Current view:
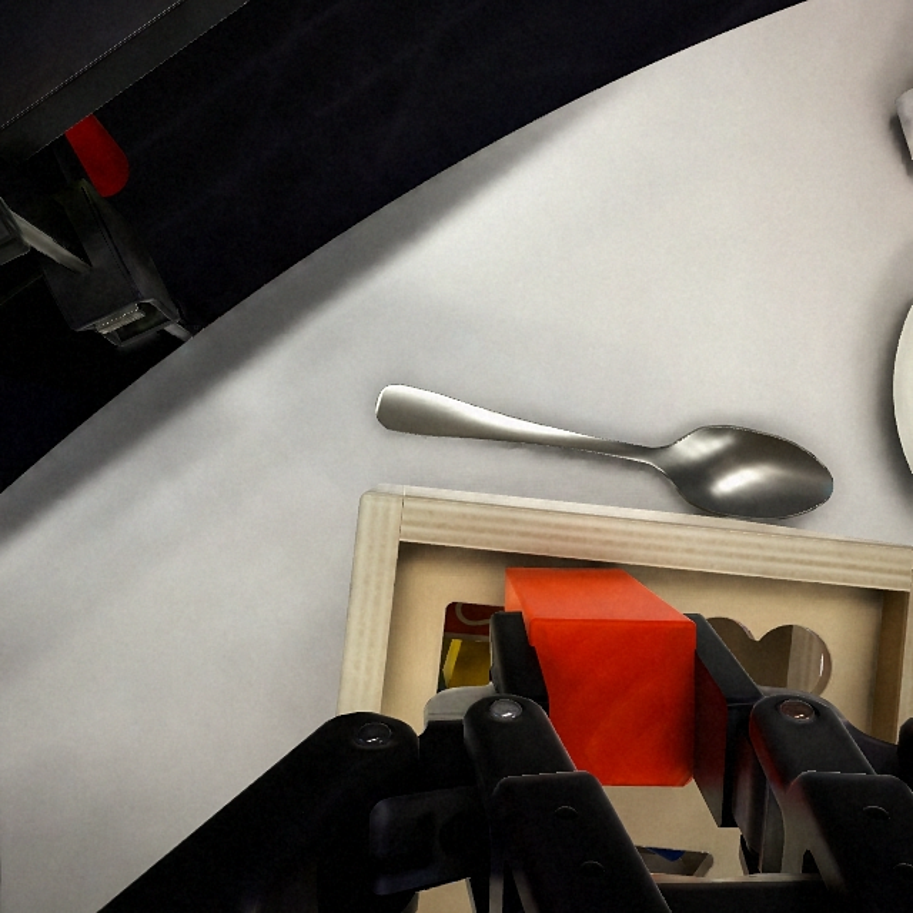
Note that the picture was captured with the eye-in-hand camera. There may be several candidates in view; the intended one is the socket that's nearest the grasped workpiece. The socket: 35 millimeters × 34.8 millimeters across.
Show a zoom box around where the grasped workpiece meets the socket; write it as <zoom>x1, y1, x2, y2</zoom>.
<zoom>310, 433, 790, 913</zoom>
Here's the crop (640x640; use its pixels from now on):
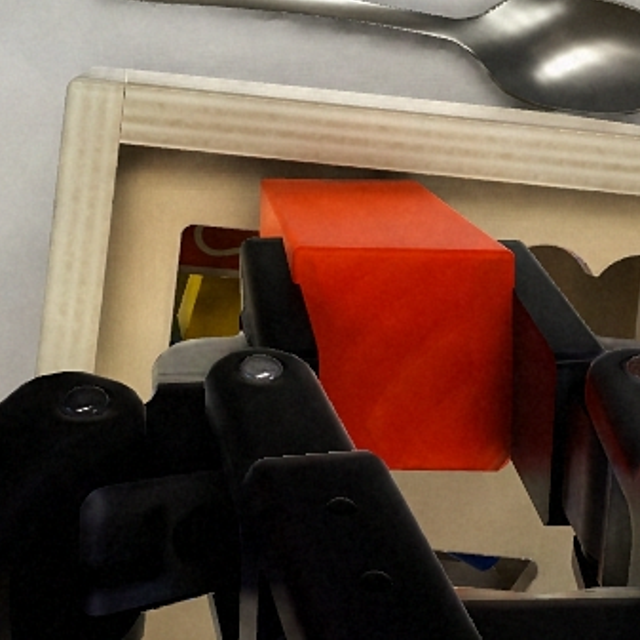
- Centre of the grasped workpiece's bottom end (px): (338,258)
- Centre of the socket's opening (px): (267,329)
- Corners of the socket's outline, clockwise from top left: (182,223), (371,242), (351,434), (161,417)
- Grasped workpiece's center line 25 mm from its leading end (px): (359,292)
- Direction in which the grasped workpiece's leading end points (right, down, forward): [-0.01, -0.02, 1.00]
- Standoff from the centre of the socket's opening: 1.3 mm
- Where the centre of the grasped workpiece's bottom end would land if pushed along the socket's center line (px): (337,256)
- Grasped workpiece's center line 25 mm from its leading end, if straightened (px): (368,286)
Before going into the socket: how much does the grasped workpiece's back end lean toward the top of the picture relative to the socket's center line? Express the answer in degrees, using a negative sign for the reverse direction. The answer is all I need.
-2
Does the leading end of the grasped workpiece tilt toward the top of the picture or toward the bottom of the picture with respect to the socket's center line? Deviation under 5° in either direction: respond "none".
none
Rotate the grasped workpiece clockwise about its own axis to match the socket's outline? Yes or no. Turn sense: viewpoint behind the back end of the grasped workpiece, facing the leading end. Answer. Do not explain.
Yes
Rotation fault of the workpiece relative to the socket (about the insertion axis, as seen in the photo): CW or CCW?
CCW
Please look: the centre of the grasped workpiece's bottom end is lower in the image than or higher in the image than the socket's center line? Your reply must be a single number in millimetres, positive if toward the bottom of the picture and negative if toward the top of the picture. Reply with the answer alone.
-12.9
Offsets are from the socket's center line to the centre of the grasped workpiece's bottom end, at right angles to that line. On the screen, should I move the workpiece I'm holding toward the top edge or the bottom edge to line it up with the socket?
bottom
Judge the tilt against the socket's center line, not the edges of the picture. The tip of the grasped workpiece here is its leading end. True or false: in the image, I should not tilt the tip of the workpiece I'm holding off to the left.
False
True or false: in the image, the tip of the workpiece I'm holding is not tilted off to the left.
True
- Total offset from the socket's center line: 18.2 mm
